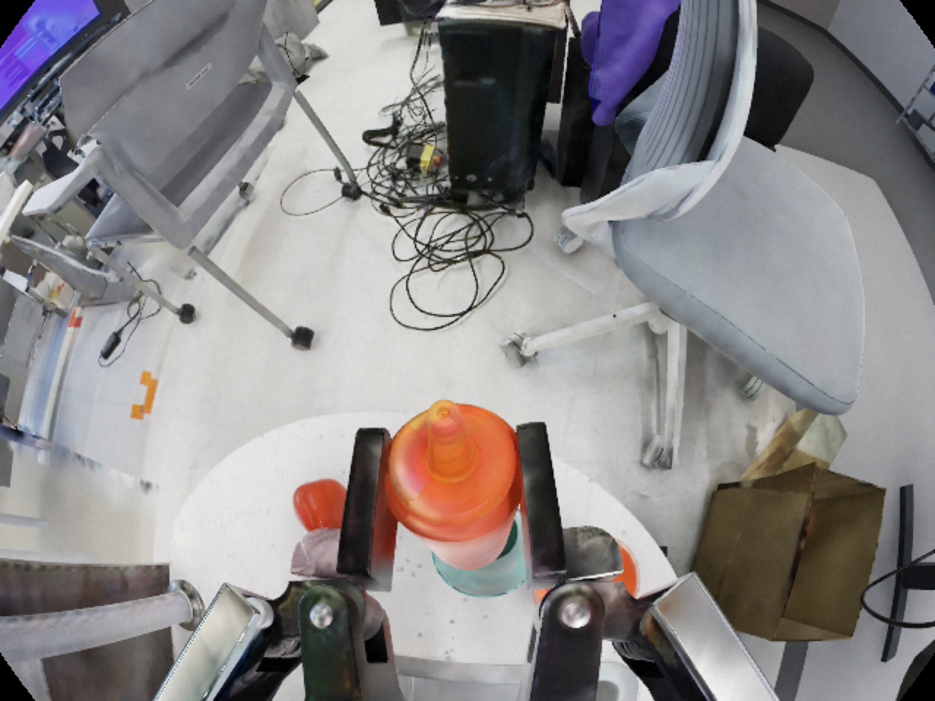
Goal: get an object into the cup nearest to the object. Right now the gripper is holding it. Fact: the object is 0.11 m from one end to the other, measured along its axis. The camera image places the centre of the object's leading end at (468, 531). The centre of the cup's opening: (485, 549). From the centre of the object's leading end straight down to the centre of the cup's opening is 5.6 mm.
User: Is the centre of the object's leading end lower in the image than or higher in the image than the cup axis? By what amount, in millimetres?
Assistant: higher, 8.8 mm
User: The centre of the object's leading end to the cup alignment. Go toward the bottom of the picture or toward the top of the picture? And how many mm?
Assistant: down, 8.8 mm
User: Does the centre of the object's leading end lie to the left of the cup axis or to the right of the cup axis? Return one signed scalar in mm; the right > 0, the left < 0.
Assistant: -7.2
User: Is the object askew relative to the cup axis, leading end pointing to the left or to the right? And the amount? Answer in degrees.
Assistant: left, 3°
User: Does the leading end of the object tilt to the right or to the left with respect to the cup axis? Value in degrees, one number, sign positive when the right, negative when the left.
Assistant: -3
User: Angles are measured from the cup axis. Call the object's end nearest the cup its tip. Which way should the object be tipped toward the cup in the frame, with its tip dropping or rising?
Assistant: rising
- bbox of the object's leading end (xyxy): [429, 495, 507, 569]
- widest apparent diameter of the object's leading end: 78 px
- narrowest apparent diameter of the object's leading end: 74 px
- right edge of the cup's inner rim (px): (537, 547)
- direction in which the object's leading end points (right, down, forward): [0.02, 0.55, 0.84]
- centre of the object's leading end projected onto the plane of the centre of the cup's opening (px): (469, 530)
